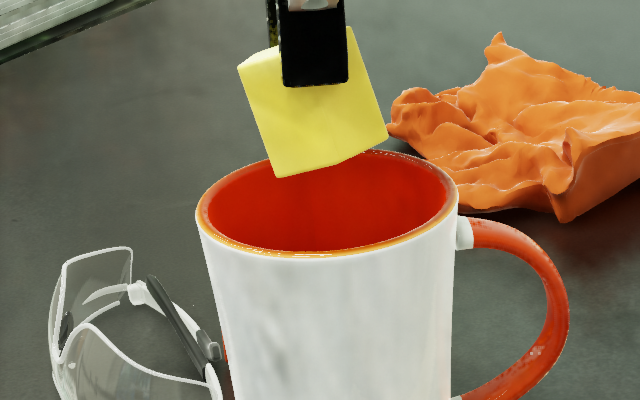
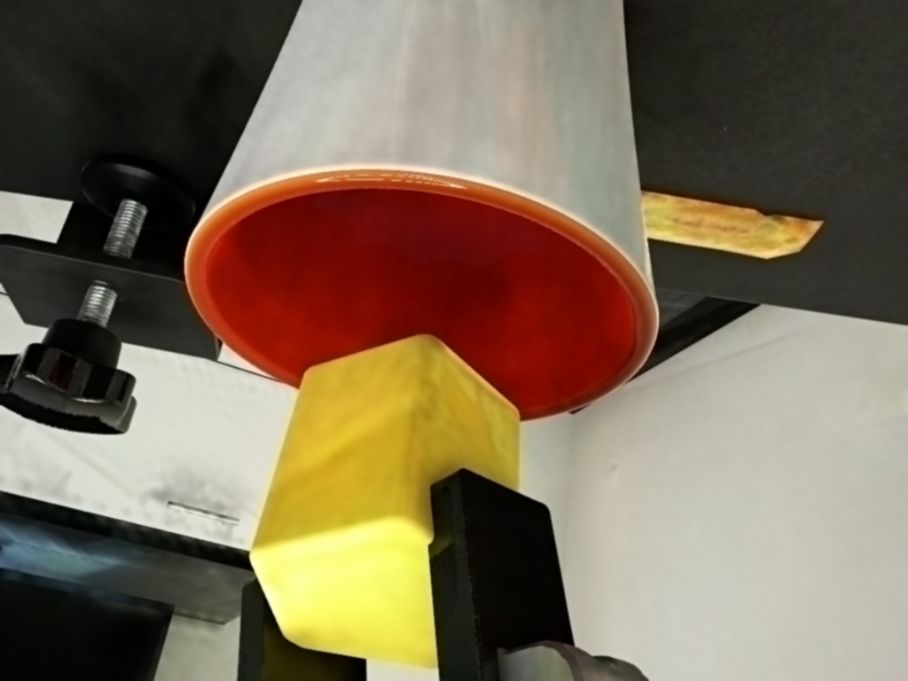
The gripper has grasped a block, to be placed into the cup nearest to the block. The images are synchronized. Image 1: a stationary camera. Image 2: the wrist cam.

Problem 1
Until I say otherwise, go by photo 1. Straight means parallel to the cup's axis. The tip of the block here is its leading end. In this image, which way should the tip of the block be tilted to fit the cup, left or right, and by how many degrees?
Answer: Left, 14 degrees
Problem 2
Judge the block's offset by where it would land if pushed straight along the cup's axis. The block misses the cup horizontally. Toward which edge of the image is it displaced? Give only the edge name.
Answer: right
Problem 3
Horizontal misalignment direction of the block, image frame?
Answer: right
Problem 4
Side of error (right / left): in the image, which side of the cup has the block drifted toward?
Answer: Right
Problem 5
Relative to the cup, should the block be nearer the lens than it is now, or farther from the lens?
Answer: Farther
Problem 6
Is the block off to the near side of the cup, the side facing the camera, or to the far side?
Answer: near
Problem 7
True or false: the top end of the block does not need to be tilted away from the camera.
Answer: True
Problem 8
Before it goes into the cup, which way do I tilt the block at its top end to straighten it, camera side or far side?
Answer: Camera side
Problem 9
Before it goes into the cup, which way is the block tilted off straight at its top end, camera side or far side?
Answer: Far side
